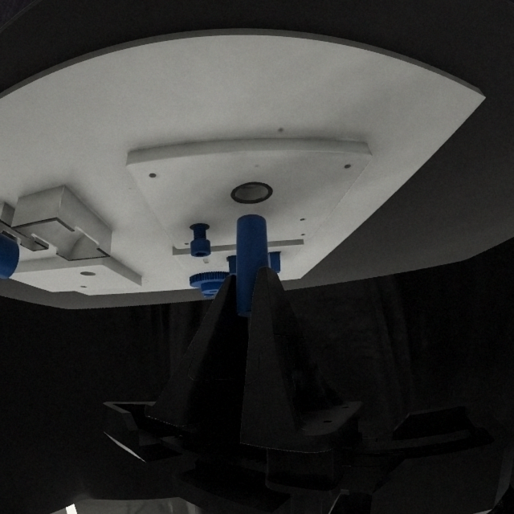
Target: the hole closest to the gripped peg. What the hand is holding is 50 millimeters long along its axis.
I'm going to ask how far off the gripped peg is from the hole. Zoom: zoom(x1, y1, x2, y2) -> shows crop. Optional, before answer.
zoom(160, 160, 340, 340)
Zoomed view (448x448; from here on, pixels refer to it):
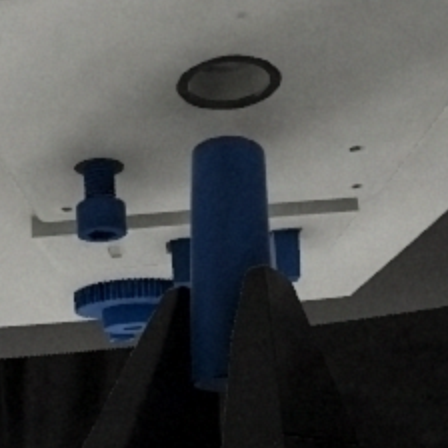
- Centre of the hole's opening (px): (228, 84)
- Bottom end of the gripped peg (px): (228, 154)
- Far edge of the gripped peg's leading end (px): (230, 172)
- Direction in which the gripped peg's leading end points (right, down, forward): [-0.02, -0.92, 0.40]
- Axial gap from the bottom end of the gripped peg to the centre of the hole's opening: 11 mm
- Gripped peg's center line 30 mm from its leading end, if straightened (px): (243, 289)
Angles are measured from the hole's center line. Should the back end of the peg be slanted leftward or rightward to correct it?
It should be slanted rightward.
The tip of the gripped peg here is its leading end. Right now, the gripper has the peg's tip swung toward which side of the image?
Right
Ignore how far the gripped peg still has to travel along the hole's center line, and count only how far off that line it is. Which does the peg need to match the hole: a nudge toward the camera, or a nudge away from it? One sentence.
It needs a nudge toward the camera.
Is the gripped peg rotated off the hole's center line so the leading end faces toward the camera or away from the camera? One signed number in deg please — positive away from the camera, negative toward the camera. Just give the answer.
+8
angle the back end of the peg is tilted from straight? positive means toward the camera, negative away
+8°
